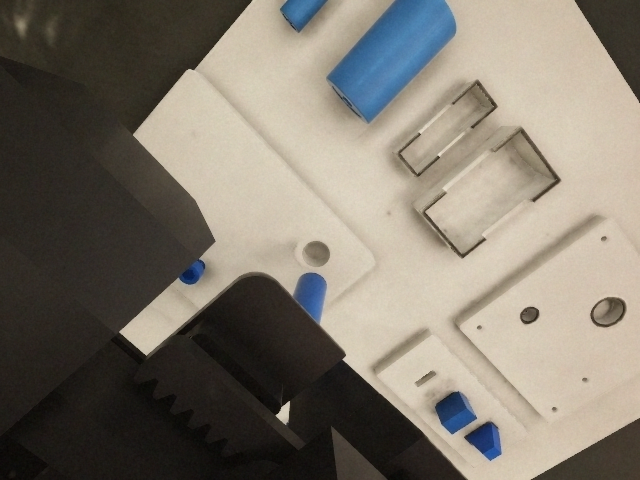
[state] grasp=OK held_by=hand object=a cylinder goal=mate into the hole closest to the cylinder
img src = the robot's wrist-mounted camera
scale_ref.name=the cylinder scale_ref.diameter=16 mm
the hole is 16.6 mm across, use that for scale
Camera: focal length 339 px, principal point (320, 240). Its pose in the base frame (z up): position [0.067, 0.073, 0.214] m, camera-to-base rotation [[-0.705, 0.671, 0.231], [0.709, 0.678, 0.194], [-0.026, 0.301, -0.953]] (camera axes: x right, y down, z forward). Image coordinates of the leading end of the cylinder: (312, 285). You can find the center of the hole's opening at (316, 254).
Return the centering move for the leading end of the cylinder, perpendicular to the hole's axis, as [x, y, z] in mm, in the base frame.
[-5.1, -3.7, 0.0]

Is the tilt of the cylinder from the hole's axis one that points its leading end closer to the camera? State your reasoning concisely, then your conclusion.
If it were straight, the cylinder would be seen about 25° from end-on
It's seen about 32° from end-on
Its back end leans 32 - 25 = 7° farther from the camera, so its leading end points closer to the camera
Answer: Yes

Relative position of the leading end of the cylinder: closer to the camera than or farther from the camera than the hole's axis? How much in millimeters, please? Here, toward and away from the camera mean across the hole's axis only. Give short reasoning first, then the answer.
Leading end at (312, 285), hole at (316, 254)
Gap along the axis ≈ 30.7 mm
Pushed straight in, it lands at (314, 263)
Its miss has a component of 9.6 px farther from the camera
Scale that way ≈ 1.53 px/mm
Offset = 9.6 / 1.53 = 6.3 mm
Answer: Farther, 6.3 mm

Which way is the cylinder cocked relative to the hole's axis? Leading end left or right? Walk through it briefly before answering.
Leading end at (312, 285)
20 mm back along its center line: (306, 307)
If it were straight, that would be at (310, 303)
The difference has a component of 3.4 px left
At about 2.12 px/mm, that's 3.4 / 2.12 = 1.6 mm
Its back end leans asin(1.6 / 20) = 5° that way, so its leading end points right
Answer: Right

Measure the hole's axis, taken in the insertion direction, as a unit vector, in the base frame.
[0.00, 0.00, -1.00]

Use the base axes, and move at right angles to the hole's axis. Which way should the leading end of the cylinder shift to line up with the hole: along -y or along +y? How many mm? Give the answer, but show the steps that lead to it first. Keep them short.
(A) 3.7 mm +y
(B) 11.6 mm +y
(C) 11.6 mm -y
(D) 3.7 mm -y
Move right ≈ 0.3 mm, along [-0.62, 0.78, 0.00]
Move farther from the camera ≈ -6.3 mm, along [0.78, 0.62, 0.00]
y: 0.3 × 0.78 + -6.3 × 0.62 = -3.7 mm
Answer: D

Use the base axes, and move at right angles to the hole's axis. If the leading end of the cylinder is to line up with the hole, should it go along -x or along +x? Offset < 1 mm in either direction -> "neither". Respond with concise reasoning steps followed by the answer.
Move right ≈ 0.3 mm, along [-0.62, 0.78, 0.00]
Move farther from the camera ≈ -6.3 mm, along [0.78, 0.62, 0.00]
x: 0.3 × -0.62 + -6.3 × 0.78 = -5.1 mm
Answer: -x
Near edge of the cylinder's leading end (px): (313, 272)
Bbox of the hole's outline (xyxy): [302, 241, 329, 266]
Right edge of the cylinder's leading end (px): (327, 287)
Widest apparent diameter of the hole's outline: 28 px
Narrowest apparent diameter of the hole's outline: 26 px
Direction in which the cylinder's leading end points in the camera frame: [0.12, -0.40, 0.91]
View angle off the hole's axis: 20°
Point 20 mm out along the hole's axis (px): (314, 266)
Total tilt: 8°
